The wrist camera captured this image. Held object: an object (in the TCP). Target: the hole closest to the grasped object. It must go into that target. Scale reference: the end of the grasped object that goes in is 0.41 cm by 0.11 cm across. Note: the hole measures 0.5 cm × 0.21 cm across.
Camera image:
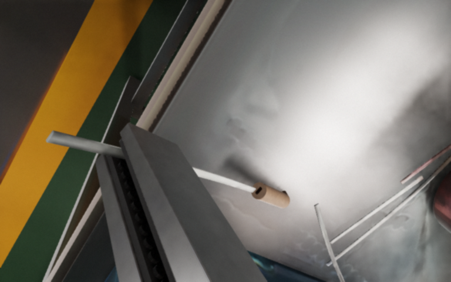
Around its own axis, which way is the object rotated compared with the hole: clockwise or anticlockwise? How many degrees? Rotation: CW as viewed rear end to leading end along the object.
Unclear from this view: somewhere between 22° clockwise and 17° anticlockwise. I'd look again from closer, or from another side.

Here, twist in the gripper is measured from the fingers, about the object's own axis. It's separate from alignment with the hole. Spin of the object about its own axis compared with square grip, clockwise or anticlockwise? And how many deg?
Can't tell exactly from this view: somewhere between 25° clockwise and 14° anticlockwise. A closer look or another angle would help.

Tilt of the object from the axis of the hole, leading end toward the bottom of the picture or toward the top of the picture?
Up

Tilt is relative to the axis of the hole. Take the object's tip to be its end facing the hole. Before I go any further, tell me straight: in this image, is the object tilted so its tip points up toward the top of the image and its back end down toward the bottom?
Yes

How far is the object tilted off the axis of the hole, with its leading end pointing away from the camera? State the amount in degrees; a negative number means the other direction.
6

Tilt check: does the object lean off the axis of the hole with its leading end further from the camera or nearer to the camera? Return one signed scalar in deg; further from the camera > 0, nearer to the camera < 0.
6

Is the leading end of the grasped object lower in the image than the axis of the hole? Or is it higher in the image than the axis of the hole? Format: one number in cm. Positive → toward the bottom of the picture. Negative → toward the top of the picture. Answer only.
0.08
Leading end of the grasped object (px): (253, 190)
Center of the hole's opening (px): (258, 190)
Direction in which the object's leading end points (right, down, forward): [0.49, 0.25, 0.83]
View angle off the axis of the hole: 30°
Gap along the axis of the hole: 0.26 cm
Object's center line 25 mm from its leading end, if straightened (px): (230, 181)
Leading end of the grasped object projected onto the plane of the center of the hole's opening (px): (255, 191)
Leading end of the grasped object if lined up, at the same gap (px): (256, 189)
